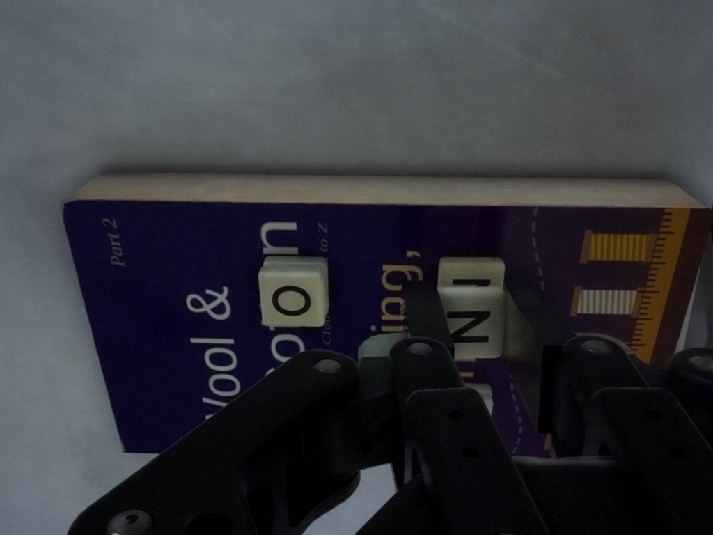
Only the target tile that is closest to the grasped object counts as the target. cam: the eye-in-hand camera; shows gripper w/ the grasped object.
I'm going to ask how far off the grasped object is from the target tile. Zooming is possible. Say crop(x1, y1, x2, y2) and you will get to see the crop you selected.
crop(350, 170, 570, 390)
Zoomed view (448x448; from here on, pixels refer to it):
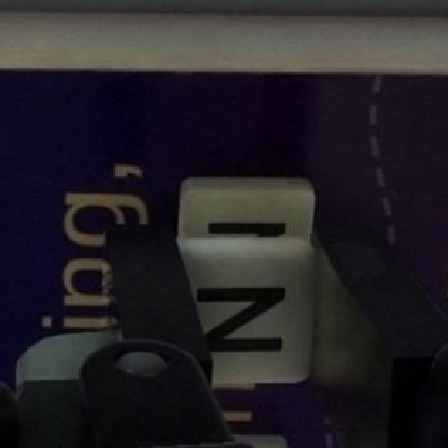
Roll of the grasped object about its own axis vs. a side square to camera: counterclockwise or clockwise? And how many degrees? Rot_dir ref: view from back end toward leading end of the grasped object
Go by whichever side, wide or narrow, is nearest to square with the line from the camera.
20 deg clockwise
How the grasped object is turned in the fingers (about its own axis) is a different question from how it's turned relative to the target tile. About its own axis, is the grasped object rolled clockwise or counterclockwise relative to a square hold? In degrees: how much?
1 deg counterclockwise
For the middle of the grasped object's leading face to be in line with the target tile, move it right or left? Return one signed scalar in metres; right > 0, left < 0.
0.003
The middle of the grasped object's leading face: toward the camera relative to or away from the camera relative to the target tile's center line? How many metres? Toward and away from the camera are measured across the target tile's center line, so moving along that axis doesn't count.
0.006 m toward
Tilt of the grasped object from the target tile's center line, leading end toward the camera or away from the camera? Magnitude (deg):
9 deg away
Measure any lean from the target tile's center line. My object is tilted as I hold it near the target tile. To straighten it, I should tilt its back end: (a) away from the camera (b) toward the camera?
a
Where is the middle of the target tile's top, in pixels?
(245, 247)
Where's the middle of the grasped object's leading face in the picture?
(234, 304)
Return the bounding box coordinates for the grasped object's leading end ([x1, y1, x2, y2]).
[159, 235, 312, 371]
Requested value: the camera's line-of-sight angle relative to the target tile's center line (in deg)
33
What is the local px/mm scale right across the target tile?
6.9
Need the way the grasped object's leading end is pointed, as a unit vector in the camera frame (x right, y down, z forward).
[0.00, -0.35, 0.94]
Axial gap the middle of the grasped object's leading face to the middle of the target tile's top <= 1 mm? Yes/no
no
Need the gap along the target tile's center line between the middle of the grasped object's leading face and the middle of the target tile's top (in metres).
0.023
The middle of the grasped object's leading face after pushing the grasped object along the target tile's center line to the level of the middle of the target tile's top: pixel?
(218, 216)
